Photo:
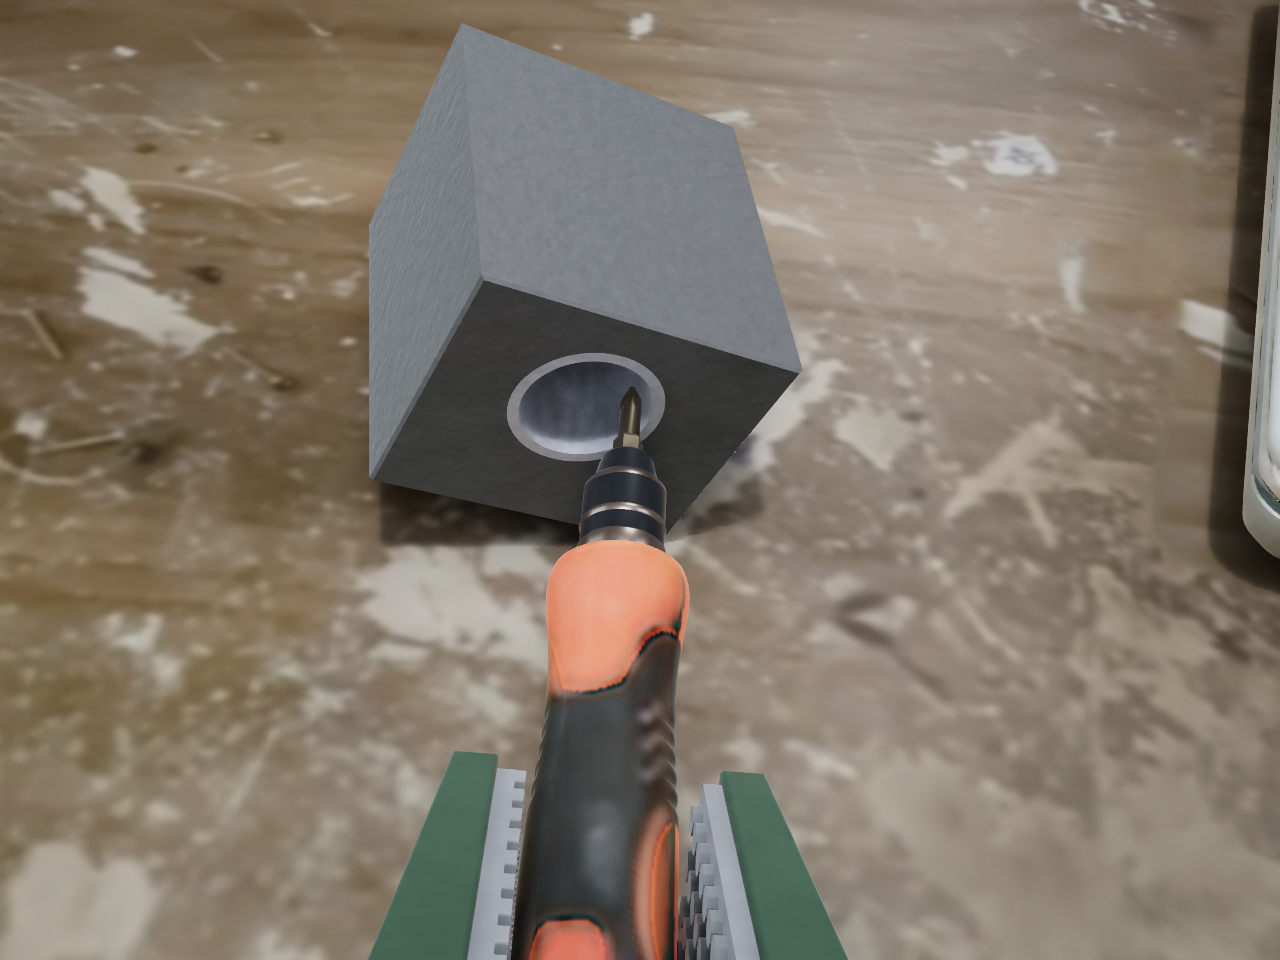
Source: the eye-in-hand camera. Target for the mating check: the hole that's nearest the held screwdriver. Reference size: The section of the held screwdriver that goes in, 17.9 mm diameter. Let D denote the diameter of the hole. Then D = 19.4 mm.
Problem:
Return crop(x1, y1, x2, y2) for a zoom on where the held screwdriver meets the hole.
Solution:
crop(360, 220, 980, 840)
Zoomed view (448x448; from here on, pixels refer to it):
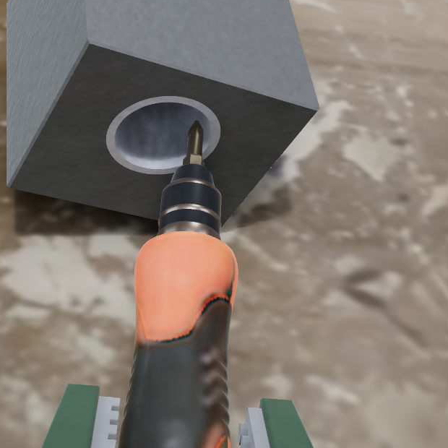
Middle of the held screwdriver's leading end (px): (196, 121)
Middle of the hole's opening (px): (163, 136)
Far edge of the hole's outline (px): (169, 168)
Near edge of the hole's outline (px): (157, 103)
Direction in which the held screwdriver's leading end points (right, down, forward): [0.05, -0.80, 0.60]
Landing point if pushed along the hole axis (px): (196, 119)
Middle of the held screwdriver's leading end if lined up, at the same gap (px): (163, 138)
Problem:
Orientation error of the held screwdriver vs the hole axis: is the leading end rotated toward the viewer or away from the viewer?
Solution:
Toward
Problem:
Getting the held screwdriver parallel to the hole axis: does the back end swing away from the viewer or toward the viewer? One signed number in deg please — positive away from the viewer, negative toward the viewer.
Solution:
-1.7
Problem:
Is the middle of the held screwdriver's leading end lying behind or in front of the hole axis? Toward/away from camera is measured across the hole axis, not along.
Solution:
In front
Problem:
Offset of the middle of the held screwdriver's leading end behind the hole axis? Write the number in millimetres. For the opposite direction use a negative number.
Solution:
-3
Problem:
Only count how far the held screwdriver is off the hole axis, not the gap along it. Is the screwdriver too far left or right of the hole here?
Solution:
right
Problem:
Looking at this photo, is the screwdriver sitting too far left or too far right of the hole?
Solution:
It's sitting too far right.
